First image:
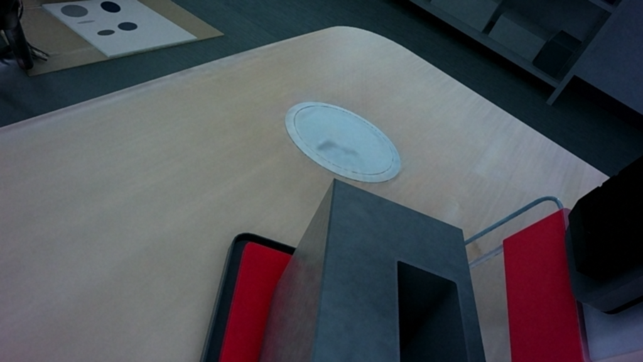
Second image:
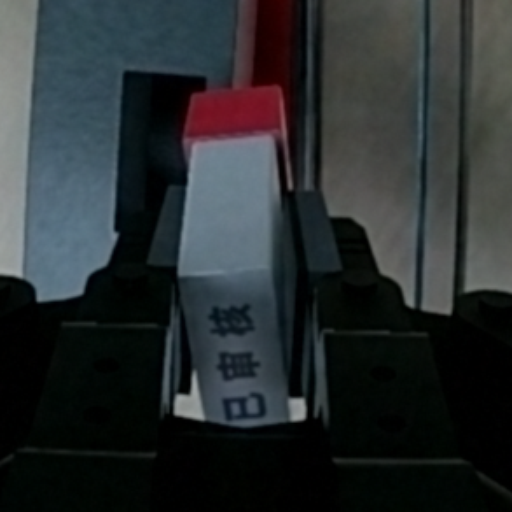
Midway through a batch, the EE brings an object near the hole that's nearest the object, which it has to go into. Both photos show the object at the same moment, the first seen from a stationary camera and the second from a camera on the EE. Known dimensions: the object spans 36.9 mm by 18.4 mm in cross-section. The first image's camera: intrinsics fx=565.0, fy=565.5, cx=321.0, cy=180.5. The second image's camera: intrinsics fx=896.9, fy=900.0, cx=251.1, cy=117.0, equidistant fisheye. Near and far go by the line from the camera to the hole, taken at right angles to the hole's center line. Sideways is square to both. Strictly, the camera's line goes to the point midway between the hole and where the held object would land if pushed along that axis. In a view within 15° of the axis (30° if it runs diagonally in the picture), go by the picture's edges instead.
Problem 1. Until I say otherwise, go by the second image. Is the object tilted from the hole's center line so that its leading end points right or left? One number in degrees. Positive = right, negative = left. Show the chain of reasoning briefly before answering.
Leading end at [246, 169]
50 mm back along its center line: [240, 310]
If it were straight, that would be at [219, 195]
The difference has a component of 17.8 px right
At about 6.27 px/mm, that's 17.8 / 6.27 = 2.8 mm
Its tail end leans asin(2.8 / 50) = 3° that way, so its leading end points left
=> -3
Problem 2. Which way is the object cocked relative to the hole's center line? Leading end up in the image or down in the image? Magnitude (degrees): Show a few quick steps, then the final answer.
Leading end at [246, 169]
50 mm back along its center line: [240, 310]
If it were straight, that would be at [219, 195]
The difference has a component of 118.6 px down in the image
At about 6.2 px/mm, that's 118.6 / 6.2 = 19.1 mm
Its tail end leans asin(19.1 / 50) = 22° that way, so its leading end points up in the image
=> Up, 22°
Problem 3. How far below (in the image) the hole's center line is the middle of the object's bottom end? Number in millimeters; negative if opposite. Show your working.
Leading end at [246, 169], hole at [159, 155]
Gap along the axis ≈ 15.8 mm
Pushed straight in, it lands at [251, 163]
Its miss has a component of 7.5 px down in the image
Scale that way ≈ 4.36 px/mm
Offset = 7.5 / 4.36 = 1.7 mm
=> 1.7
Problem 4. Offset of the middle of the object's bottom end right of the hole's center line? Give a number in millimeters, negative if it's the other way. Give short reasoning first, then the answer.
Leading end at [246, 169], hole at [159, 155]
Gap along the axis ≈ 15.8 mm
Pushed straight in, it lands at [251, 163]
Its miss has a component of 92.5 px right
Scale that way ≈ 4.32 px/mm
Offset = 92.5 / 4.32 = 21.4 mm
=> 21.4
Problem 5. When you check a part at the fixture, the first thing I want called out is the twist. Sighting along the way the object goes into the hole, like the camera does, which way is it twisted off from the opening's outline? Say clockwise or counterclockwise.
counterclockwise
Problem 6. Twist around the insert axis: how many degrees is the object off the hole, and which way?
9°, counterclockwise
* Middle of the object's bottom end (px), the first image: [535, 312]
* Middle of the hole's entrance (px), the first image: [431, 321]
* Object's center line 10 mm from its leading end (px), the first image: [564, 302]
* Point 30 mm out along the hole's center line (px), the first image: [493, 245]
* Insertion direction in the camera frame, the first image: [-0.39, 0.74, 0.56]
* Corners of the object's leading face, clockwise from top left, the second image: [190, 93], [280, 84], [297, 239], [214, 247]
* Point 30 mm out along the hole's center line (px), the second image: [132, 165]
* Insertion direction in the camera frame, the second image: [0.08, -0.02, 1.00]
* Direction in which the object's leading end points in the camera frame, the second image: [0.01, -0.40, 0.91]
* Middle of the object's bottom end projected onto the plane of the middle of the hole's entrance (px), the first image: [501, 347]
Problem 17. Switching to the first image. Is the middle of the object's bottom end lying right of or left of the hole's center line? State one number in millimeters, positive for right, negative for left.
17.6
